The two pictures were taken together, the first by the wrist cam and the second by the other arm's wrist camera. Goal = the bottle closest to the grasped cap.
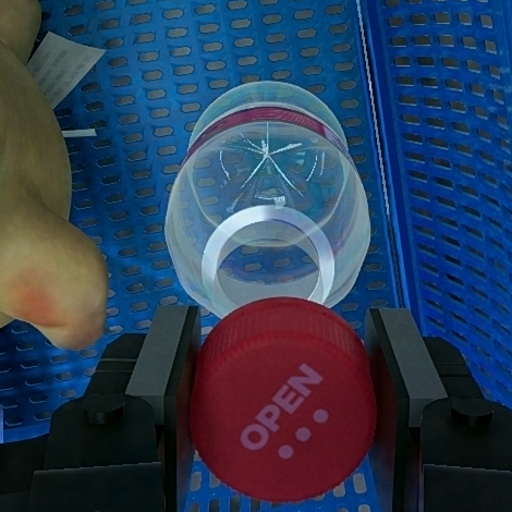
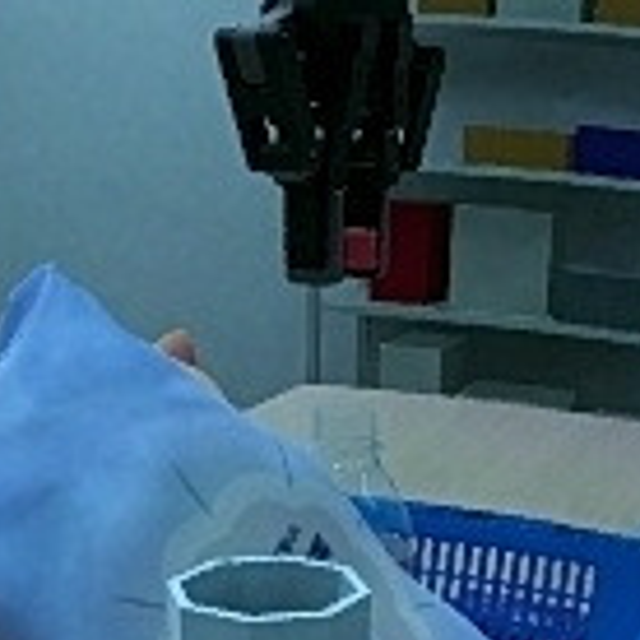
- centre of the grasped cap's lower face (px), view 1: (282, 379)
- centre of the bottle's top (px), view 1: (268, 270)
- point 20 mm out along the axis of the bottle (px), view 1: (268, 299)
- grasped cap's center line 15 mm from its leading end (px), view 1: (283, 422)
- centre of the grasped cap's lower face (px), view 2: (339, 267)
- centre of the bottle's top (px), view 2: (344, 444)
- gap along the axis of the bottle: 73.0 mm
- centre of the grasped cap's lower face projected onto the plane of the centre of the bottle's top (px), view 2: (335, 441)
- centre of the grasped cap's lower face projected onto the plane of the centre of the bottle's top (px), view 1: (278, 248)
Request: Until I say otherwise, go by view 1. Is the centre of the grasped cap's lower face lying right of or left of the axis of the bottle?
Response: right
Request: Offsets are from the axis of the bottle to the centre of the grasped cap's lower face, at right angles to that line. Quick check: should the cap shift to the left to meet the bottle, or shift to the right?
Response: It should shift to the left.
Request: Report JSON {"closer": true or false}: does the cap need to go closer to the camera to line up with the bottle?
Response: {"closer": false}
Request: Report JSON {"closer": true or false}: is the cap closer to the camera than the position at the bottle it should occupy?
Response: {"closer": true}
